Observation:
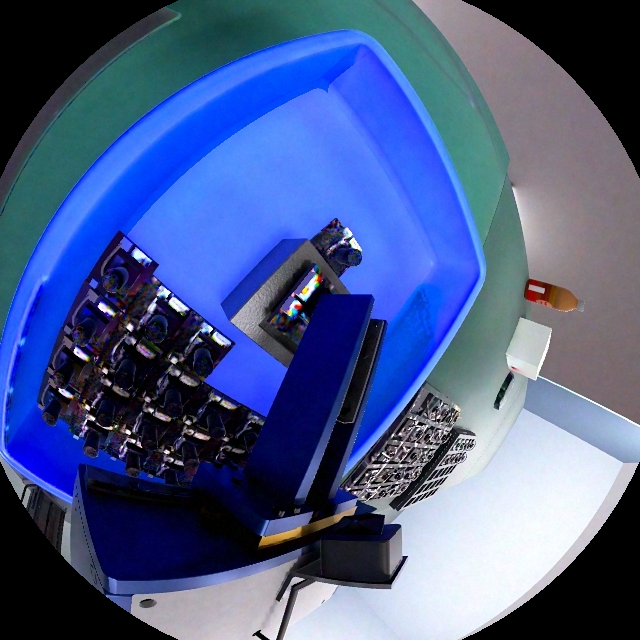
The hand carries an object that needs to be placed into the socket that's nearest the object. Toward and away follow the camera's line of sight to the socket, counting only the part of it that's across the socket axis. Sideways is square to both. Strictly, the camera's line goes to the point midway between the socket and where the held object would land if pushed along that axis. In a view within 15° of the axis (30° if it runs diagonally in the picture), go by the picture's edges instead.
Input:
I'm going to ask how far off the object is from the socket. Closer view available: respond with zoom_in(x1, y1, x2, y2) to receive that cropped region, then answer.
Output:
zoom_in(180, 190, 390, 400)
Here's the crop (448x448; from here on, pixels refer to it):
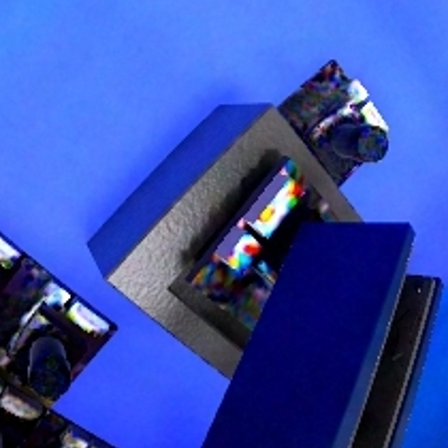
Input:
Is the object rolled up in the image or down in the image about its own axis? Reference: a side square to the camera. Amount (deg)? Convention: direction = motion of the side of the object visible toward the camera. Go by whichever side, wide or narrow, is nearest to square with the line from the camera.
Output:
Up, 11°
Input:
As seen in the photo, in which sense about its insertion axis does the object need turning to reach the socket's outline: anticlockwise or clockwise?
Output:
clockwise
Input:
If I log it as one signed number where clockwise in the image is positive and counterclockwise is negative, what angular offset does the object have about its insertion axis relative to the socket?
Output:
-3°
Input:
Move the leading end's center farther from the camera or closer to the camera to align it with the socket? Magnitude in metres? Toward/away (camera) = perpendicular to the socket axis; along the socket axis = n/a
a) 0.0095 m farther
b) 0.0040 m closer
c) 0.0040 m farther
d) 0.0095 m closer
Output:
c
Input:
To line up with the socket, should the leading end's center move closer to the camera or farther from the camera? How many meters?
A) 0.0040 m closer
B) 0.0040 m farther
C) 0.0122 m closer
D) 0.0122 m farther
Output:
B
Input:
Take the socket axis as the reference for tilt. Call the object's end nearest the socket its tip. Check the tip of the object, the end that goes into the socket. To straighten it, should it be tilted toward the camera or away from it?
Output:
Away from it
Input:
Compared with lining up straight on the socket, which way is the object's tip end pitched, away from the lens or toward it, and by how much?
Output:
Toward the lens, 12°
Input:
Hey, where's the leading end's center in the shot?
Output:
(276, 257)
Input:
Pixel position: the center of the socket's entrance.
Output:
(267, 277)
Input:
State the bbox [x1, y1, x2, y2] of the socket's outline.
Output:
[164, 171, 354, 371]
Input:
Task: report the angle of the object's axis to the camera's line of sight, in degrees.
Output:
43°
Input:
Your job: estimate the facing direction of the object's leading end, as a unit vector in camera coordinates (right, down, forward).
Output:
[-0.63, -0.36, 0.69]
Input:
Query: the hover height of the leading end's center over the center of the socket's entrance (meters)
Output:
0.0054 m
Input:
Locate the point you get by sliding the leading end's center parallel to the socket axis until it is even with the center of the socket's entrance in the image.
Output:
(267, 252)
